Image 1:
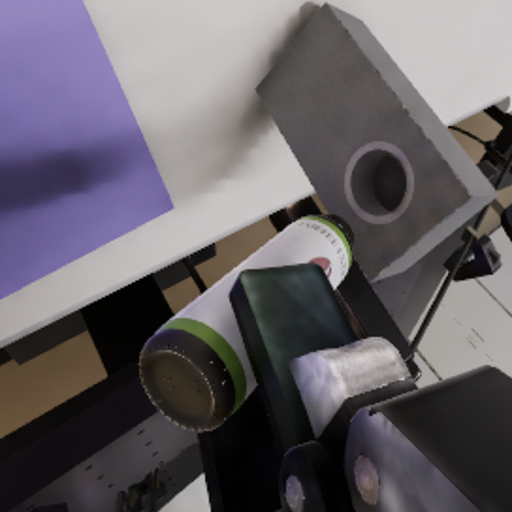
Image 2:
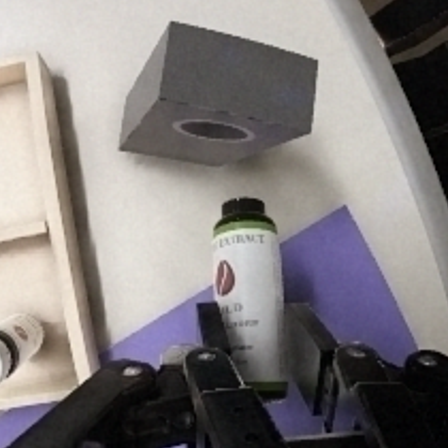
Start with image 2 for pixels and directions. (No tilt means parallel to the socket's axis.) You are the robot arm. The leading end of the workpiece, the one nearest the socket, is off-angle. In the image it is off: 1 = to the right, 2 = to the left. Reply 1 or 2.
2
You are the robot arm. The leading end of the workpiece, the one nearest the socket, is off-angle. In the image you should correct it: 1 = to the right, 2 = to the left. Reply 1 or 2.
1
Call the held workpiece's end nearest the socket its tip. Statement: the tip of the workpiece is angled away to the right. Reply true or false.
false
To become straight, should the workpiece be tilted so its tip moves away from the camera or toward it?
It should be tilted so its tip moves toward the camera.
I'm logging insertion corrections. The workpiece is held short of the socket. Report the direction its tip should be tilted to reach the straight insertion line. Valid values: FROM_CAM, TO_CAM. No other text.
TO_CAM
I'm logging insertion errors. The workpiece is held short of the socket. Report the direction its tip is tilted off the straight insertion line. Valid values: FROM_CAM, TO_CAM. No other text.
FROM_CAM
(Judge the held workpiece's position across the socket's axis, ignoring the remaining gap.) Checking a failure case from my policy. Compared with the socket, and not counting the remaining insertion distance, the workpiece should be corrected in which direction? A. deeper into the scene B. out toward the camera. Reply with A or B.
A
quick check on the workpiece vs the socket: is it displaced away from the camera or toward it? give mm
toward the camera, 10.3 mm
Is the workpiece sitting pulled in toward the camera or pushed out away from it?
Pulled in toward the camera, 10.3 mm.
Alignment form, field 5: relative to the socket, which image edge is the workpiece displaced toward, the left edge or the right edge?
Right edge
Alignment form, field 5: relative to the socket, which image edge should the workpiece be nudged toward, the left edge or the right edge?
Left edge
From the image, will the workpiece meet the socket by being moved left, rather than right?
Yes
